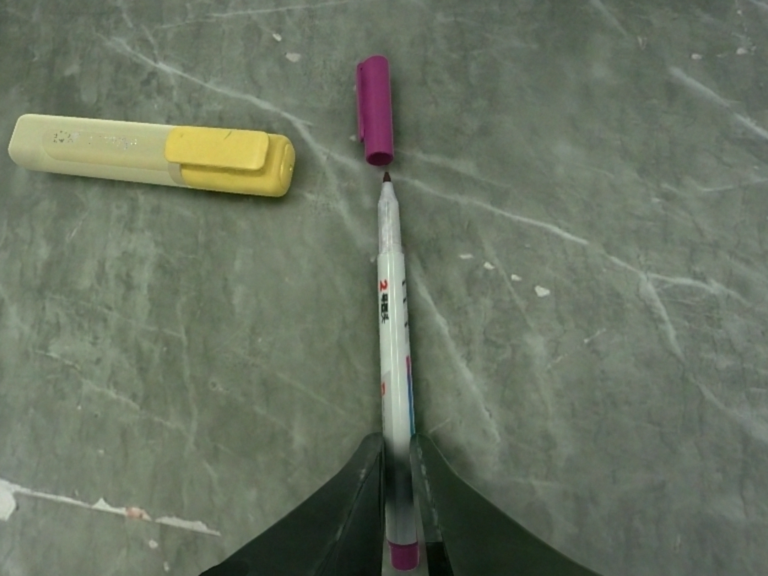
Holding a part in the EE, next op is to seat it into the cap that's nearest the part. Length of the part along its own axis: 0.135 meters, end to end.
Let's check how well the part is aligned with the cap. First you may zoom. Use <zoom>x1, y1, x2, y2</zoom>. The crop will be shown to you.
<zoom>340, 130, 470, 260</zoom>
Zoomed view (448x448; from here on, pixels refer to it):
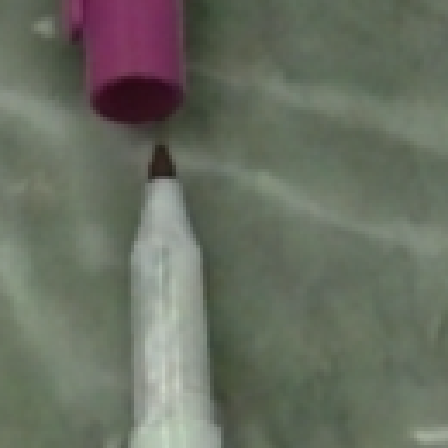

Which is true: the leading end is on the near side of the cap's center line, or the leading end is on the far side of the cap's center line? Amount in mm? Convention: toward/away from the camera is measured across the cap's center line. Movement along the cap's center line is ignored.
4.5 mm to the far side

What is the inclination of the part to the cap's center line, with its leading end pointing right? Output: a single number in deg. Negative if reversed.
0.8

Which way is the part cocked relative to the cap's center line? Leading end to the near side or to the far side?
Far side

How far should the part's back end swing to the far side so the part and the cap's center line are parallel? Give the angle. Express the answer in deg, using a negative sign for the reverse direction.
3.5

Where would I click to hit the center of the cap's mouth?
(137, 101)

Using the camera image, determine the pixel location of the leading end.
(160, 144)

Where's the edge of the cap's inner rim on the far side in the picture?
(138, 122)

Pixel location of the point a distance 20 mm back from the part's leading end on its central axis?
(168, 304)

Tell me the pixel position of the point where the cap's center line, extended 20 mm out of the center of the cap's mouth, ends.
(147, 269)

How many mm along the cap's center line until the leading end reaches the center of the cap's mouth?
3.0 mm

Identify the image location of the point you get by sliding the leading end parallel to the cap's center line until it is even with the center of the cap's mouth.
(159, 120)

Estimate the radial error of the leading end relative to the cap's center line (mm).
5.1
